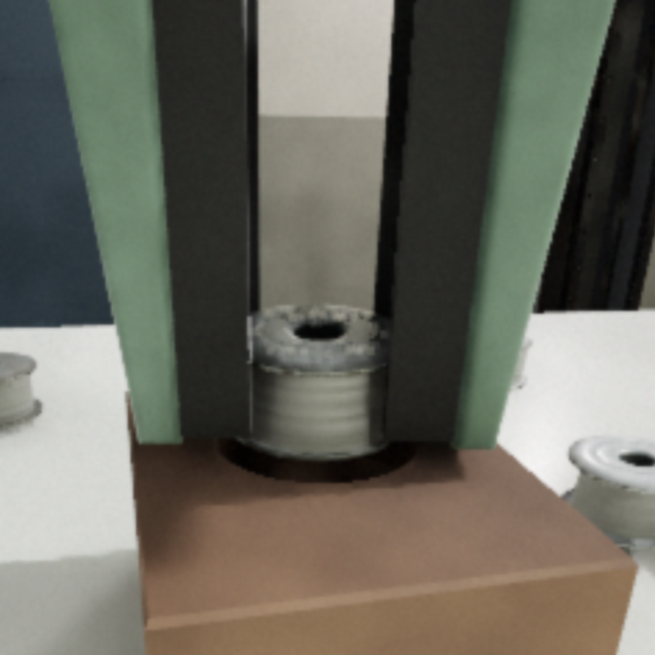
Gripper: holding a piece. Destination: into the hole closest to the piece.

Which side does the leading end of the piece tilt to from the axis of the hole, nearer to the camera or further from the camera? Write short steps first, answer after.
If it were straight, the piece would be seen about 68° from end-on
It's seen about 63° from end-on
Its top leans 68 - 63 = 5° nearer to the camera, so its leading end points further from the camera
Answer: further
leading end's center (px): [315, 421]
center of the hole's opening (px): [316, 437]
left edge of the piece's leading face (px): [225, 418]
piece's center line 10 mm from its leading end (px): [317, 344]
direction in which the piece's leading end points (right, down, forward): [-0.02, 0.87, 0.50]
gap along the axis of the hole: 1.4 mm
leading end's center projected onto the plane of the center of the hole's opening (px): [314, 432]
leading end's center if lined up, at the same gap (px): [316, 426]
